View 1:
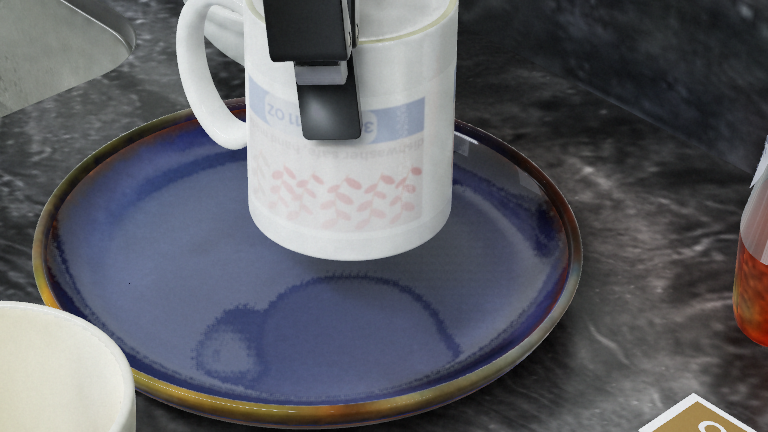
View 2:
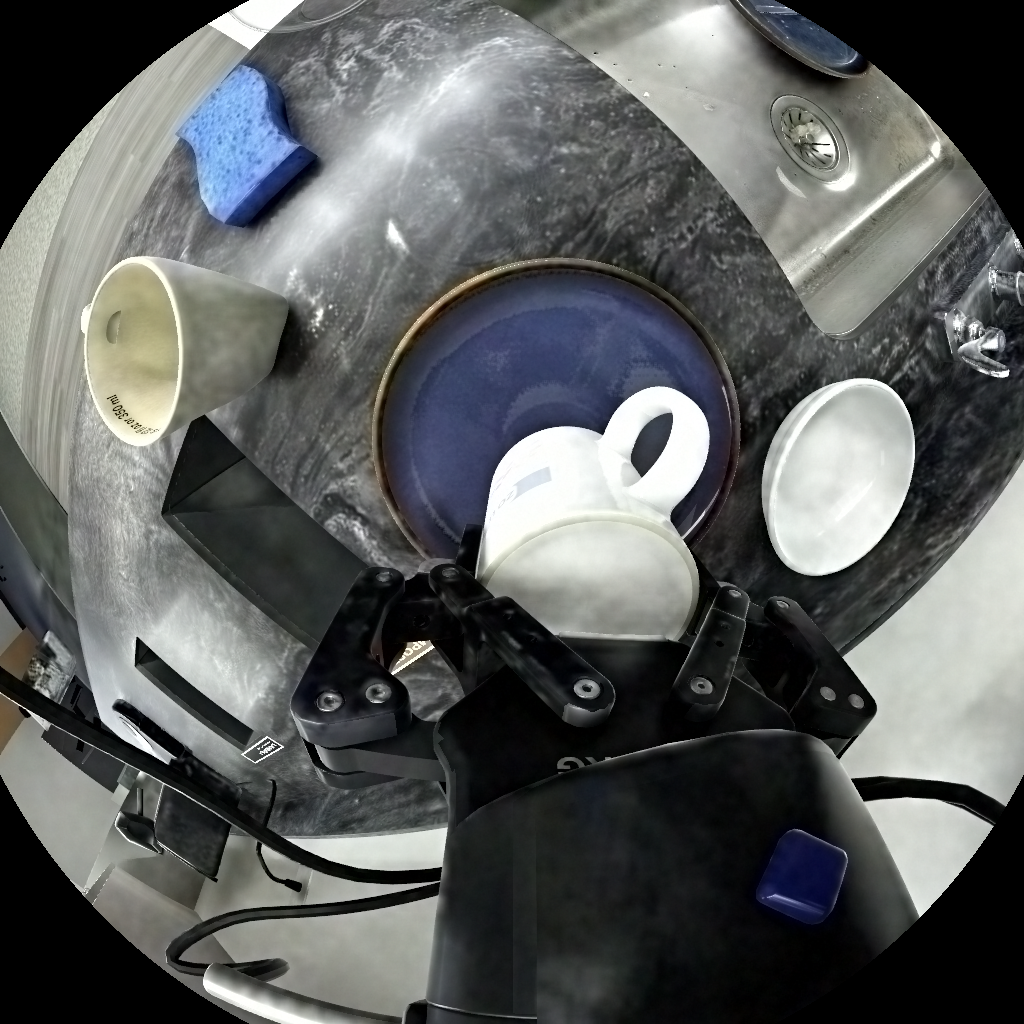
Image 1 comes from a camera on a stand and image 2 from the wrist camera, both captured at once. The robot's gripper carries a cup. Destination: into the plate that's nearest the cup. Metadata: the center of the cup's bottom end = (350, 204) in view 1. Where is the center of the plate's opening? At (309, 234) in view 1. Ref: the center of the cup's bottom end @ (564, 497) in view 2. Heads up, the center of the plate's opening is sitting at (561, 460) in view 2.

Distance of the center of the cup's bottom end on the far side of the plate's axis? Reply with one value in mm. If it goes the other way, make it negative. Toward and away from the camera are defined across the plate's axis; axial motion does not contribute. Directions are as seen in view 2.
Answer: 16.2

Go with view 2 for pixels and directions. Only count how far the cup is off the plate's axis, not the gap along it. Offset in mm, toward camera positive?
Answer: -16.2 mm

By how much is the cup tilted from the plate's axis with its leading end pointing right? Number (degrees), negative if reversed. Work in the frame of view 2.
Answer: -1

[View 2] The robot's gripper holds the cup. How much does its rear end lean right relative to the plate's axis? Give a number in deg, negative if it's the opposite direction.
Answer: 1

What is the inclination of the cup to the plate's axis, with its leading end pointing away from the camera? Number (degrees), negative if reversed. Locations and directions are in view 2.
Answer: 0

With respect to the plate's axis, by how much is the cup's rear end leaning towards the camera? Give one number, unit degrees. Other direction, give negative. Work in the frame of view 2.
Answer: 0
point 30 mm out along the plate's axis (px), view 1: (309, 172)
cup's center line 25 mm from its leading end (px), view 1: (350, 151)
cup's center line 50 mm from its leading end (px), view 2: (575, 546)
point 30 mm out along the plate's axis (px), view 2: (566, 481)
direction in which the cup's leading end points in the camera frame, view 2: [0.02, -0.46, 0.89]
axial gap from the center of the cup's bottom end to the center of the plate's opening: 14.0 mm
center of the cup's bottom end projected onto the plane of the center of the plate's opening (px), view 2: (562, 487)
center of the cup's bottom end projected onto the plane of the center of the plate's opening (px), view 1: (349, 233)

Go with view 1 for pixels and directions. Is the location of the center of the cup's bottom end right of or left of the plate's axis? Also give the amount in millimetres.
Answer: right, 16.4 mm

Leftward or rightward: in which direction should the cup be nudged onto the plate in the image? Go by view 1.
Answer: Leftward

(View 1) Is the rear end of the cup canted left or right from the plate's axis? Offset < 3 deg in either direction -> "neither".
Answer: neither
